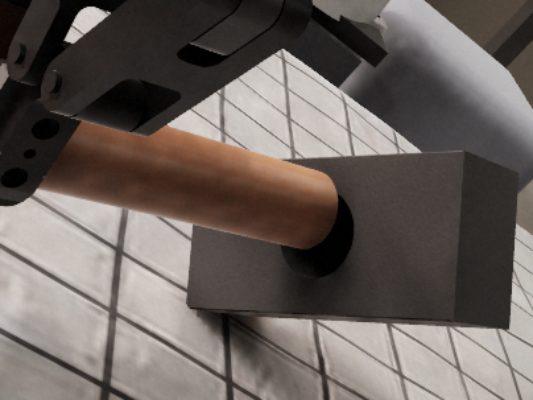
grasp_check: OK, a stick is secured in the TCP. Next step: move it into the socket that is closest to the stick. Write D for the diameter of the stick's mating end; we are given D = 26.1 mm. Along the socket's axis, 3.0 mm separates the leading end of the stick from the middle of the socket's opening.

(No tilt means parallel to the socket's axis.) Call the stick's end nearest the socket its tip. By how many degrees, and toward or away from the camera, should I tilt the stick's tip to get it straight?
10.9 degrees, away from the camera.
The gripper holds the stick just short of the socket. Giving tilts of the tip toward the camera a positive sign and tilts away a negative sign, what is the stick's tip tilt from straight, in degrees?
+10.9°
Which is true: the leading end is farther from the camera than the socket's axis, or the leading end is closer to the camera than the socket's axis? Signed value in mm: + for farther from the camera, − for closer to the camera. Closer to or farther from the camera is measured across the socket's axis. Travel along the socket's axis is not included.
2.0
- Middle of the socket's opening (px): (316, 233)
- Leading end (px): (310, 210)
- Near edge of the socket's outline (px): (352, 242)
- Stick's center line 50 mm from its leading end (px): (190, 178)
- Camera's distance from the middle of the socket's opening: 37.4 cm
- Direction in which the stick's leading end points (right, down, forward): [0.69, 0.16, 0.71]
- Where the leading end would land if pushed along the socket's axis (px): (316, 211)
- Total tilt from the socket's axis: 10.9 degrees
